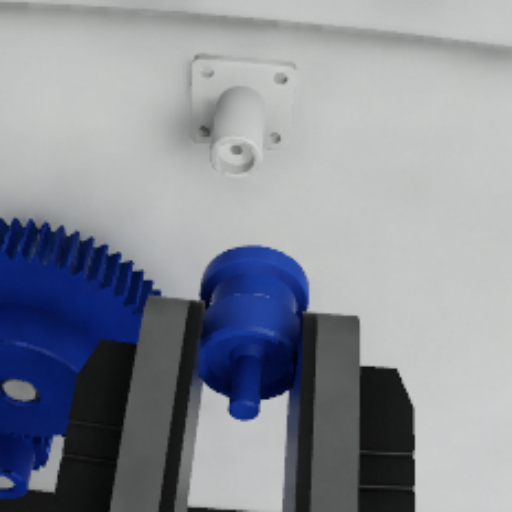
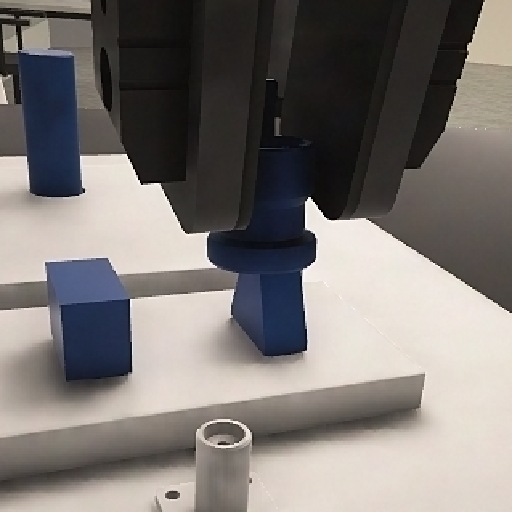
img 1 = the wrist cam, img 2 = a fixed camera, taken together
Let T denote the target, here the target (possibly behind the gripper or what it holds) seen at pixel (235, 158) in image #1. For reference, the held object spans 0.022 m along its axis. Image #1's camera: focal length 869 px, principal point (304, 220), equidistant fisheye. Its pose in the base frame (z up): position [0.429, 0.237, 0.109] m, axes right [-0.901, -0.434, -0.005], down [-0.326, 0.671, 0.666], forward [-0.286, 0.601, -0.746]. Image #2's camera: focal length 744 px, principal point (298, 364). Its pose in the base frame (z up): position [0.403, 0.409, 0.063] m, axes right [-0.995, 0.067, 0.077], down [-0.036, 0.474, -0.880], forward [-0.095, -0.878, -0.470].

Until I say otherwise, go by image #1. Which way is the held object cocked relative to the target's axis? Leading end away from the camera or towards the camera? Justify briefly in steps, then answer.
If it were straight, the held object would be seen about 46° from end-on
It's seen about 41° from end-on
Its rear end leans 46 - 41 = 5° towards the camera, so its leading end points away from the camera
=> Away
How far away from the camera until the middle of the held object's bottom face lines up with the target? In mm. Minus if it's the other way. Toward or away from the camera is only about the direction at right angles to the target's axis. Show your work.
Image #1: leading end at (255, 285), target at (235, 158)
Image #2: leading end at (262, 259), target at (223, 433)
Let g be the gap along the axis, d the offset away from image #1's camera, and s the offset to the right in image #1
s ≈ 4.4 mm
In image #1 it looks 16.6 mm out along the axis: 0.61 g + 0.79 d - 0.02 s = 16.6
In image #2 it looks 23.2 mm out along the axis: 0.83 g - 0.52 d + 0.18 s = 23.2
Solving: g = 27.1 mm, d = 0.2 mm
=> -0.2
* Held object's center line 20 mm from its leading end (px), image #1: (245, 396)
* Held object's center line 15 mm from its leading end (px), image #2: (262, 143)
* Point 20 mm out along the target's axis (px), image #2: (228, 309)
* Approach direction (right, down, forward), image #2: [-0.08, 0.88, 0.47]
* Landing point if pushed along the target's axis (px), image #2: (252, 428)
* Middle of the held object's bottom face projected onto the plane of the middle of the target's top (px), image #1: (263, 161)
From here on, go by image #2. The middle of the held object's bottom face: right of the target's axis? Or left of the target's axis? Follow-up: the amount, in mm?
Right, 4.2 mm
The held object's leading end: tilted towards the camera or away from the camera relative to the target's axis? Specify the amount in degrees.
Towards, 4°
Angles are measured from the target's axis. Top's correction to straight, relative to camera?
4° toward the camera.
